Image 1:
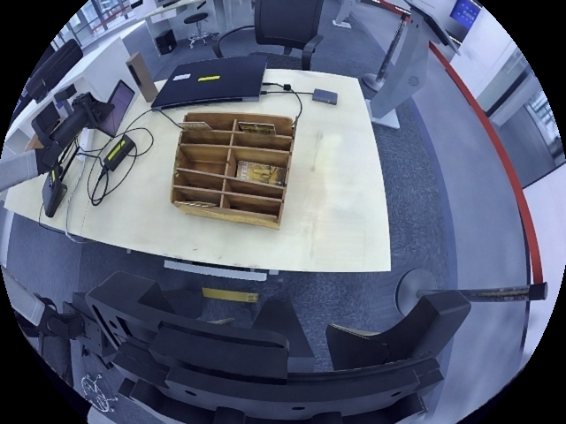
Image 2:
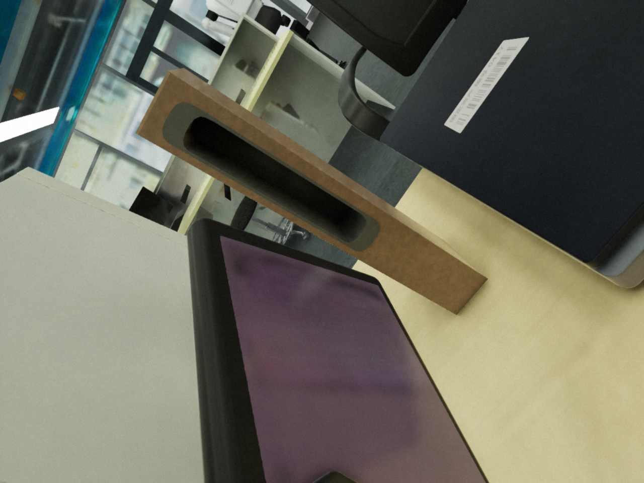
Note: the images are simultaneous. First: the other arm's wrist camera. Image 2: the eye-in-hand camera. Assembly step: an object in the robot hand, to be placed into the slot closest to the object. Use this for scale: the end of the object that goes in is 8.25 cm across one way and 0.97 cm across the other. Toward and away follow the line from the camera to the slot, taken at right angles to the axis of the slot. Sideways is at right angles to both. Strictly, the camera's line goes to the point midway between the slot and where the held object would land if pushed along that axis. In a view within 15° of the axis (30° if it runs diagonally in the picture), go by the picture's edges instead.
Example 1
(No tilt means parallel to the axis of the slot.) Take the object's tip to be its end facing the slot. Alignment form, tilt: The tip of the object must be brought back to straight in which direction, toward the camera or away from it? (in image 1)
The tip must be brought back 16° away from the camera.
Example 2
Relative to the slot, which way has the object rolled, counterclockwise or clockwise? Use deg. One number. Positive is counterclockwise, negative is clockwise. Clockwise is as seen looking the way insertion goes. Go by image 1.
2
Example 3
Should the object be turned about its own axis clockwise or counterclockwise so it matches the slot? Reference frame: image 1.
clockwise
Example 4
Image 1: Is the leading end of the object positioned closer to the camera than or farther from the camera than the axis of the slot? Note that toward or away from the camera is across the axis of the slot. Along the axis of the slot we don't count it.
farther
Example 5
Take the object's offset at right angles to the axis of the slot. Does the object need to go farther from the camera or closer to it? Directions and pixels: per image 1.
Closer to the camera, by 16 mm.
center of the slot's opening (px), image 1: x=135, y=75
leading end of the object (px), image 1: x=127, y=85
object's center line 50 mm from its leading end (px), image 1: x=120, y=99
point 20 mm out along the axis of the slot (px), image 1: x=132, y=79
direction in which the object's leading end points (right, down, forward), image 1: [0.23, -0.97, 0.06]
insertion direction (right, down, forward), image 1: [0.04, -0.95, 0.31]
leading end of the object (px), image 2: x=295, y=256
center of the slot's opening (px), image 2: x=283, y=185
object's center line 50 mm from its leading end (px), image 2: x=339, y=377
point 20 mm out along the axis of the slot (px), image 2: x=288, y=200
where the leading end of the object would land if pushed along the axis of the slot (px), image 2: x=284, y=220
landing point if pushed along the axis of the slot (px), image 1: x=133, y=78
